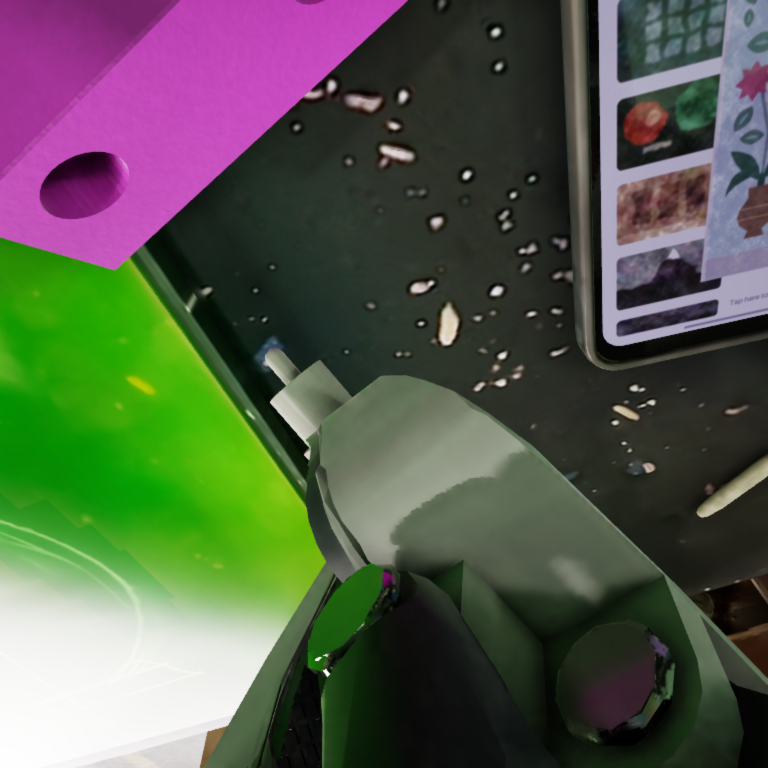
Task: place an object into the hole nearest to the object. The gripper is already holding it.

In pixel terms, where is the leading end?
[268, 350]
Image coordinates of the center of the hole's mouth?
[86, 187]
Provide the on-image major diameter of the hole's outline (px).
94
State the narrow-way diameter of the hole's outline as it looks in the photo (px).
61
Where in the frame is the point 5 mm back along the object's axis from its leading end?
[290, 375]
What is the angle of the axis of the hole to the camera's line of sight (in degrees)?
53.3
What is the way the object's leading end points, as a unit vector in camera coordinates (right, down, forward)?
[-0.65, -0.76, -0.04]
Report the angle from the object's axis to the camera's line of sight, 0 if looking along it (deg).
82.0
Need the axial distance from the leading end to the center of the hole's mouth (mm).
35
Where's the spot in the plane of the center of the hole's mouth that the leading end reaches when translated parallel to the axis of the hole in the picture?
[140, 177]
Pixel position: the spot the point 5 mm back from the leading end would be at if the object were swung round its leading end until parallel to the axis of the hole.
[288, 376]
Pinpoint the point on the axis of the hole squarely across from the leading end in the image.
[221, 372]
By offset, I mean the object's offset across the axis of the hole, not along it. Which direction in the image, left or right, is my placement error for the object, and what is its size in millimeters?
Right, 7 mm
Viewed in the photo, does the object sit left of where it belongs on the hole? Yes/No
No
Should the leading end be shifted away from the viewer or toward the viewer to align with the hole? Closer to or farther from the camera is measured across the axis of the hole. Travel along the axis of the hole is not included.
toward
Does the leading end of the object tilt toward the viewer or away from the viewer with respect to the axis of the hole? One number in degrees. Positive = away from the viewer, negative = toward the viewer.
-7.7
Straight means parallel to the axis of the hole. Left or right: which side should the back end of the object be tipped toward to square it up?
Left
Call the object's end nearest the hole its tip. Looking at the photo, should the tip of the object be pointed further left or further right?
It should be pointed further right.
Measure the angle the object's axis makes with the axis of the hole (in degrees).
8.9
